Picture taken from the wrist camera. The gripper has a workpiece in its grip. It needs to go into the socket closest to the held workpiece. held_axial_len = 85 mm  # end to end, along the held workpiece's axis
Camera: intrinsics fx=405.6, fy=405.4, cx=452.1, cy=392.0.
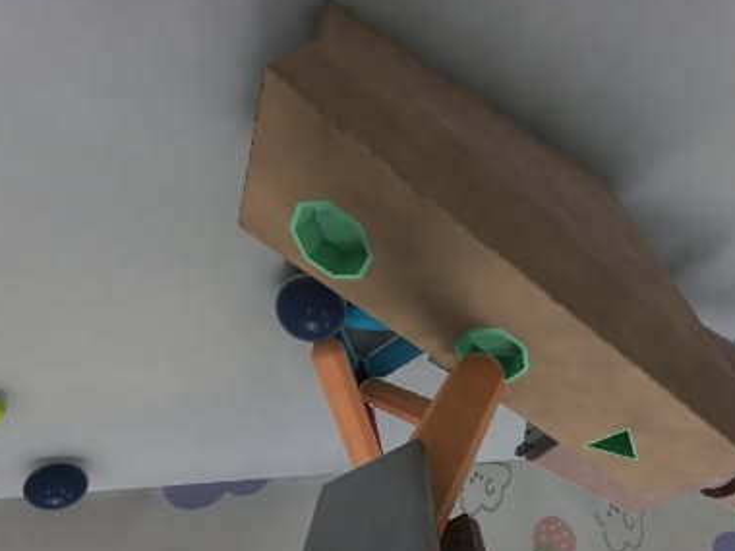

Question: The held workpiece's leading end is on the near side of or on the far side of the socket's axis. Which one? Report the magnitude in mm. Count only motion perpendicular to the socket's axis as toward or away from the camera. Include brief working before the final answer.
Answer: Leading end at (485, 365), socket at (491, 356)
Gap along the axis ≈ 2.7 mm
Pushed straight in, it lands at (487, 360)
Its miss has a component of 4.6 px to the far side
Scale that way ≈ 2.03 px/mm
Offset = 4.6 / 2.03 = 2.3 mm
Answer: 2.3 mm to the far side

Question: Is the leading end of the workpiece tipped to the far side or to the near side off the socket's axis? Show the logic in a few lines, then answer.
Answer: Leading end at (485, 365)
30 mm back along its center line: (452, 428)
If it were straight, that would be at (460, 439)
The difference has a component of 6.4 px to the near side
At about 1.81 px/mm, that's 6.4 / 1.81 = 3.5 mm
Its back end leans asin(3.5 / 30) = 7° that way, so its leading end points to the far side
Answer: far side
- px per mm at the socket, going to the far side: 2.1
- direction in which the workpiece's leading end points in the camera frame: [0.36, -0.64, 0.68]
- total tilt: 9°
